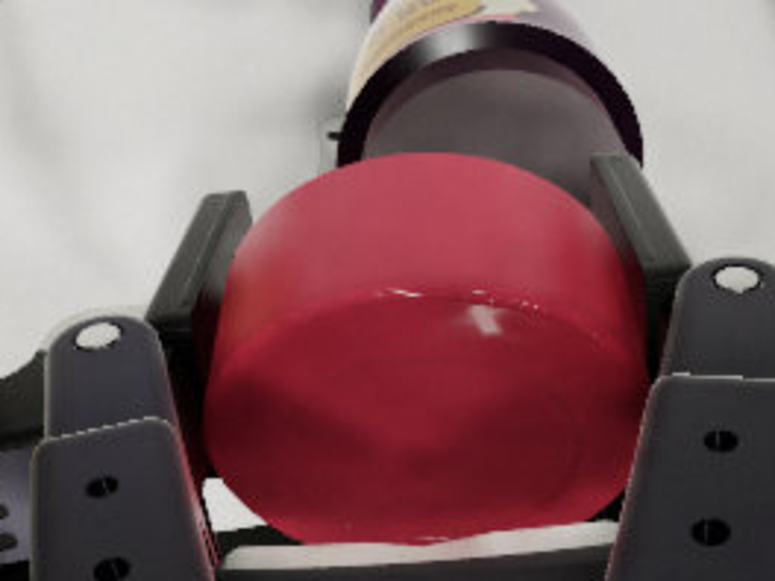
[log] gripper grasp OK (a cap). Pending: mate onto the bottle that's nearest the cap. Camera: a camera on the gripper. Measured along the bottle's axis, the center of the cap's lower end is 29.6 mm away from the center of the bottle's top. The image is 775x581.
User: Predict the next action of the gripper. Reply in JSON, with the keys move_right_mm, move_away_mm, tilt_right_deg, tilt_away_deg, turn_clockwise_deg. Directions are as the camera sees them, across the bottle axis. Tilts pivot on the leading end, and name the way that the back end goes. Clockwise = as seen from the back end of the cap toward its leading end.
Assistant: {"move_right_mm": 11.0, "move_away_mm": 0.0, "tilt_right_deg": 0, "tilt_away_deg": -11, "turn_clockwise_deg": 0}

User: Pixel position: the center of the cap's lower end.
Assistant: (425, 316)

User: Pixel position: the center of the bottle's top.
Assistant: (497, 202)

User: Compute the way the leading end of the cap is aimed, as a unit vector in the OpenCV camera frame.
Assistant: [-0.02, -0.55, 0.83]

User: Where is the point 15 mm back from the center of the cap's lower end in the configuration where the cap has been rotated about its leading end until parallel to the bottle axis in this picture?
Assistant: (426, 389)

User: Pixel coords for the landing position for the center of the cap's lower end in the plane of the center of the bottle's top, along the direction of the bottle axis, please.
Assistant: (424, 208)

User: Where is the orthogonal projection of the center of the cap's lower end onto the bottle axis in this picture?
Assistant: (514, 308)
